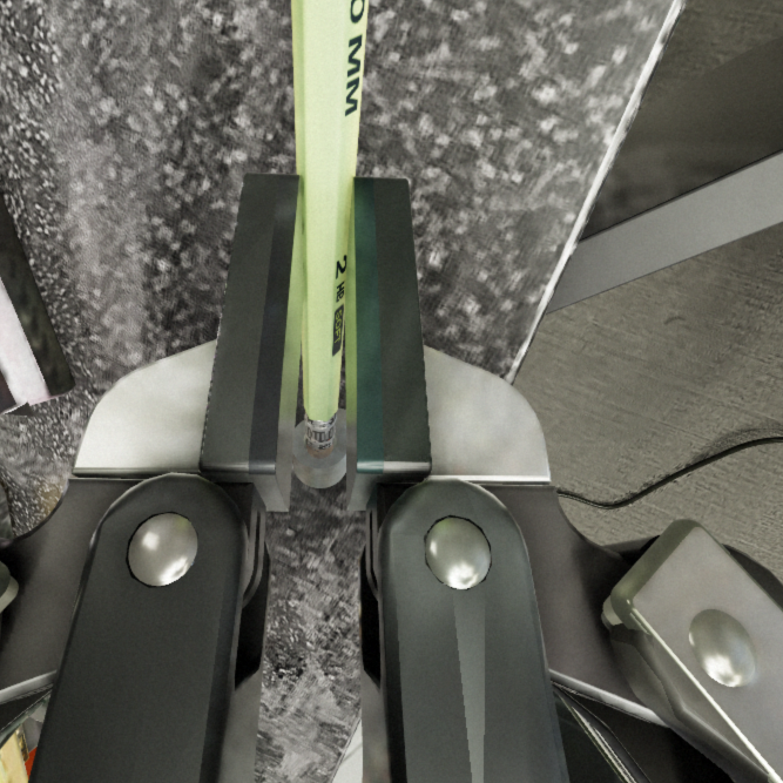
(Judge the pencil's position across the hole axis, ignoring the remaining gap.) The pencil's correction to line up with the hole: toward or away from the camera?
Away
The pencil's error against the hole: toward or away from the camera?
Toward
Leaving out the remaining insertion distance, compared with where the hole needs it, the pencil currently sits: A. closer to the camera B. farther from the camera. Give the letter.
A
